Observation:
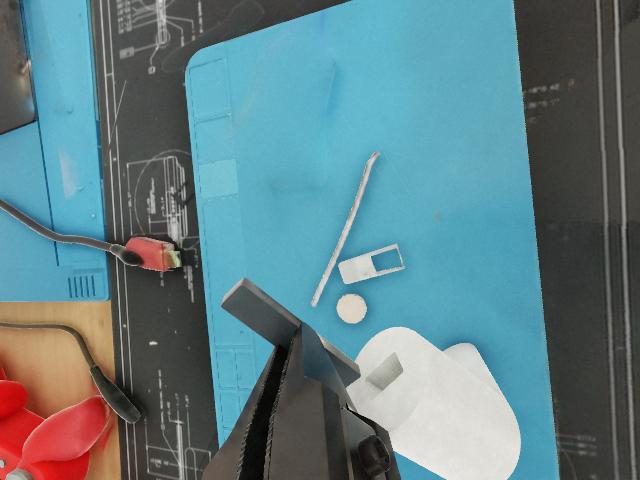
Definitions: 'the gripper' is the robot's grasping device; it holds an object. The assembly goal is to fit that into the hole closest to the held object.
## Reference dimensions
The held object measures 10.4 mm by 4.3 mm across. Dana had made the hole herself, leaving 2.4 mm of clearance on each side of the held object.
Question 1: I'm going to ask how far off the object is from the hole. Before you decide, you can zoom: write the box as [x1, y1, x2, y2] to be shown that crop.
[220, 290, 410, 480]
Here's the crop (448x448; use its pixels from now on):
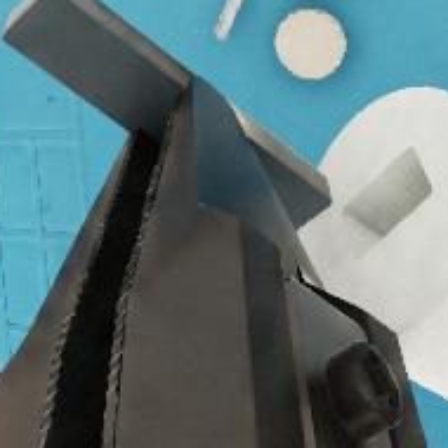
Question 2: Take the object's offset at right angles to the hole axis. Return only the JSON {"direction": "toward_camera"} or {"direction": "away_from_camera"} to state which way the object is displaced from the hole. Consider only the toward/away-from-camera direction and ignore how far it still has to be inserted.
{"direction": "away_from_camera"}
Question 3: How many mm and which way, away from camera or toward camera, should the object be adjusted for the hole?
4.7 mm toward the camera.
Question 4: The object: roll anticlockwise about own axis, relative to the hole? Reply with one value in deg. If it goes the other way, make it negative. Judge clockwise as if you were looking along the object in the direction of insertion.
-4
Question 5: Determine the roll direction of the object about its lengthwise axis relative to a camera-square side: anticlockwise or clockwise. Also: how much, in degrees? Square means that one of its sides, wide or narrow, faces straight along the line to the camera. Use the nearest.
34° clockwise
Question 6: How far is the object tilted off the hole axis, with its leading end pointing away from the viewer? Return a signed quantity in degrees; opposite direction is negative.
3
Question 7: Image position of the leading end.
[306, 211]
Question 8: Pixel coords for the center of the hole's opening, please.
[384, 201]
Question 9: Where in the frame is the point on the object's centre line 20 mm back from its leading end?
[204, 136]
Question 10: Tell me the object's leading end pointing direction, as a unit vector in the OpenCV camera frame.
[0.69, 0.64, 0.33]
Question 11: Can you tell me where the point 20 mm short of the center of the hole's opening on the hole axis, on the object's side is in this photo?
[278, 132]
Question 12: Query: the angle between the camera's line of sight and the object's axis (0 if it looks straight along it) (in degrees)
51
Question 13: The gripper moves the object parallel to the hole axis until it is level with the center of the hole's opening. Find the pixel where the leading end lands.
[343, 234]
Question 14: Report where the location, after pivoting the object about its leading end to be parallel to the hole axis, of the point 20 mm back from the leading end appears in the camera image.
[195, 143]
